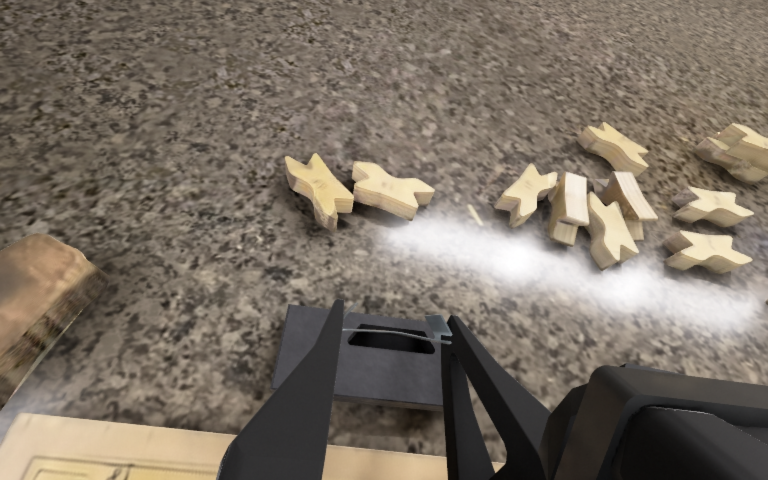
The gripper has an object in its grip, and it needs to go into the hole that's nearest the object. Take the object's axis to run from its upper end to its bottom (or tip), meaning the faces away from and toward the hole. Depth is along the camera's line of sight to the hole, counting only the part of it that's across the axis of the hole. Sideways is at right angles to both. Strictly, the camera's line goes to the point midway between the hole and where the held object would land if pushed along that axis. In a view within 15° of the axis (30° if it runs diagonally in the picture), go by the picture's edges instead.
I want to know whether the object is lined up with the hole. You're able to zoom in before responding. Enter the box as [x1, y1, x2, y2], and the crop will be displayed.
[260, 250, 480, 470]
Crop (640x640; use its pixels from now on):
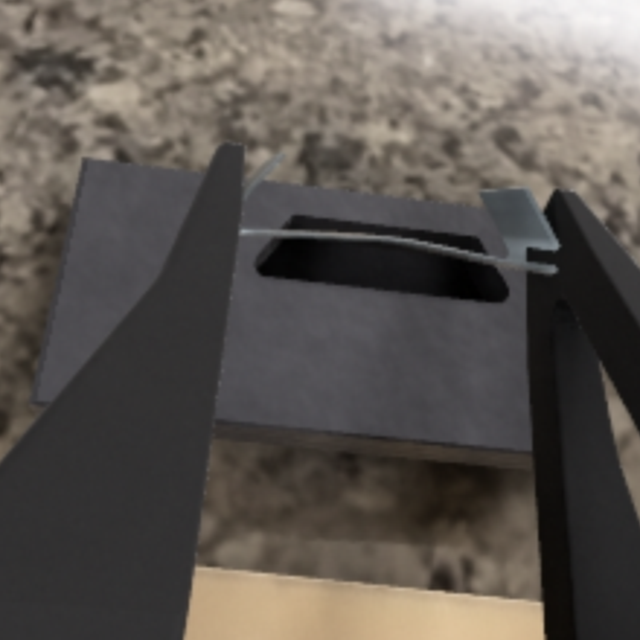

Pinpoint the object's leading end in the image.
x=371, y=212

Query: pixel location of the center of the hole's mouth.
x=384, y=257

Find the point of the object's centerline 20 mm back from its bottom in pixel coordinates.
x=398, y=211

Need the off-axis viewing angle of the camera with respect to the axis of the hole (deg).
19.2°

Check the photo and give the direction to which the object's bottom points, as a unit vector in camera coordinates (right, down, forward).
[-0.18, 0.22, 0.96]

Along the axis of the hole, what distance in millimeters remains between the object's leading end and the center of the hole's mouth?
33.5 mm

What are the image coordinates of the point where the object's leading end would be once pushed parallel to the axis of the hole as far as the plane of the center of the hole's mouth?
x=339, y=271

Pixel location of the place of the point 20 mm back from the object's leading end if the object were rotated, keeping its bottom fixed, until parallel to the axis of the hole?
x=395, y=166

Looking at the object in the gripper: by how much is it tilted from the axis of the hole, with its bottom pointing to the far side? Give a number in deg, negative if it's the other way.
15.1

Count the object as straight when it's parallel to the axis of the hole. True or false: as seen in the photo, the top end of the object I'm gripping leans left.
False

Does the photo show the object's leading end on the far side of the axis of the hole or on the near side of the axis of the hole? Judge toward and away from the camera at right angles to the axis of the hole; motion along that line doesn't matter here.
near side

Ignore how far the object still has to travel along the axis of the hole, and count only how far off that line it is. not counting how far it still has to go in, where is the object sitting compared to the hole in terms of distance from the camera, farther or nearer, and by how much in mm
nearer, 6.7 mm

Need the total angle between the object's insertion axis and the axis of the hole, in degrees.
18.0°
